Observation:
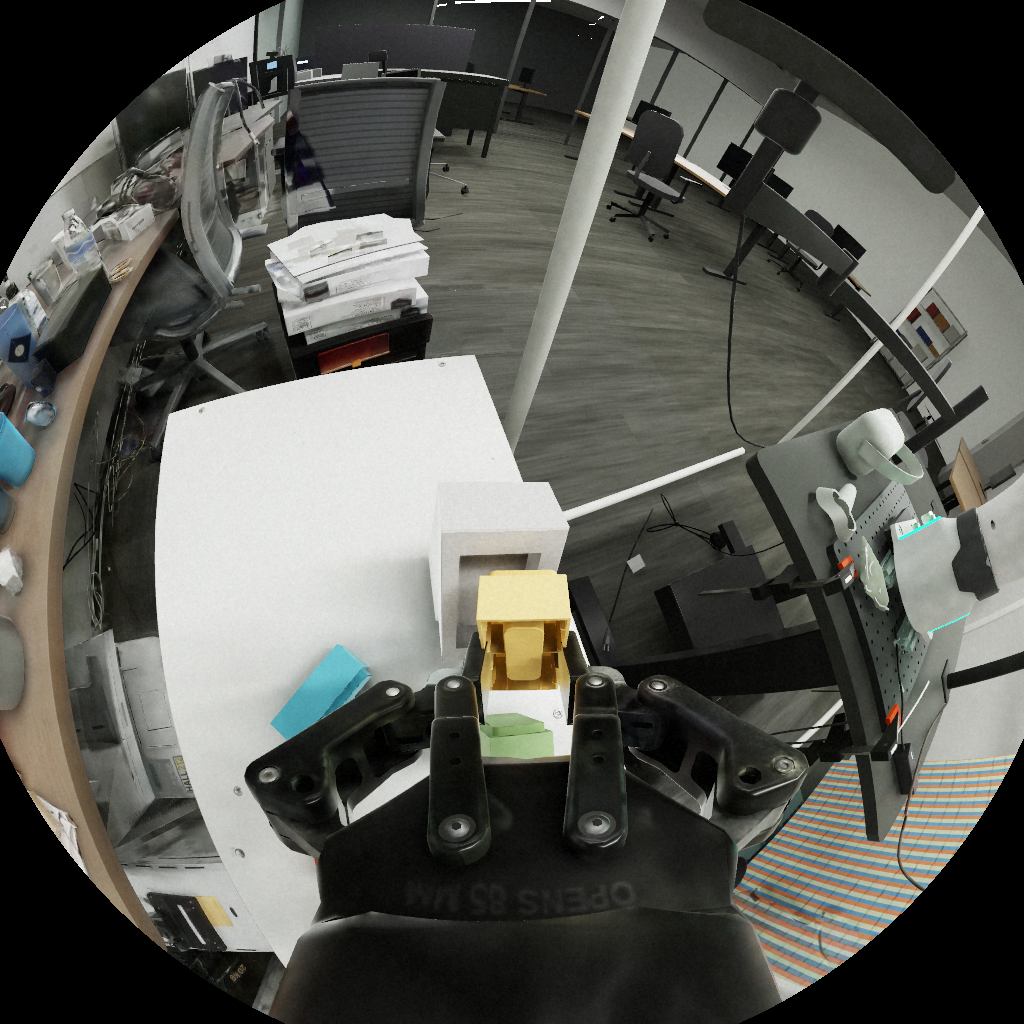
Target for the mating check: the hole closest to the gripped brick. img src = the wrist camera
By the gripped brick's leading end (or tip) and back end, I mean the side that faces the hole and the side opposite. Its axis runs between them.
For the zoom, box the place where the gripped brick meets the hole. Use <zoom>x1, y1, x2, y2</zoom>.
<zoom>440, 470, 670, 700</zoom>
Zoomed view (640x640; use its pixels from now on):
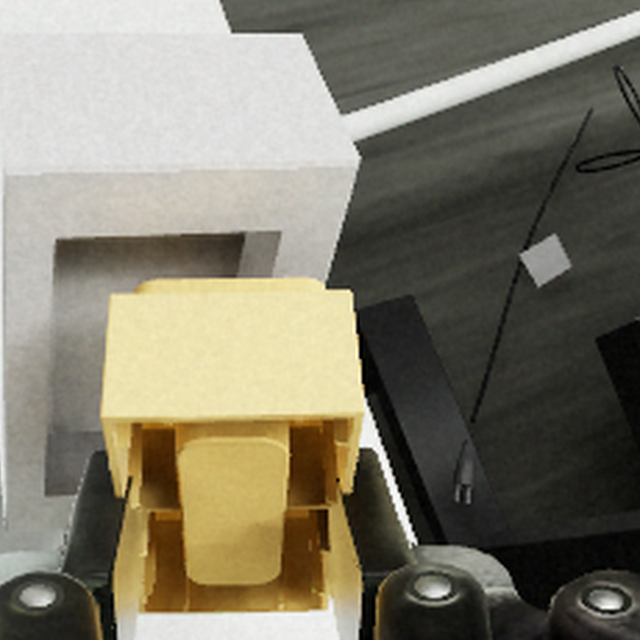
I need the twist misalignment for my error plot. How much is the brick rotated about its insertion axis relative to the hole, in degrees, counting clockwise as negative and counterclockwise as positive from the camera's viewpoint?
9°
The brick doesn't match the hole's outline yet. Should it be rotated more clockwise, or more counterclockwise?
It should be rotated more clockwise.
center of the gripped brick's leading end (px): x=230, y=396
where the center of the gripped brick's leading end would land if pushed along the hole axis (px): x=223, y=366
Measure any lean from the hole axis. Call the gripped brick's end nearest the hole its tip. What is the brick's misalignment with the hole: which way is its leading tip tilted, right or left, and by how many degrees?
Right, 11 degrees
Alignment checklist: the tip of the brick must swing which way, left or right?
left
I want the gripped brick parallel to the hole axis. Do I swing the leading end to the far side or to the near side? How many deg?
2 degrees to the far side
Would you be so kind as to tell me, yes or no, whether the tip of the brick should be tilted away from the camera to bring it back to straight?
Yes
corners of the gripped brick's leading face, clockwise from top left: x=131, y=278, x=328, y=274, x=306, y=484, x=156, y=486
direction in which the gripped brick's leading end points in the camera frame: [0.00, -0.66, 0.75]
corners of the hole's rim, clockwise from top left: x=54, y=237, x=282, y=230, x=220, y=484, x=44, y=497
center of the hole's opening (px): x=149, y=381
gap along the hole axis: 6 mm
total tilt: 11 degrees
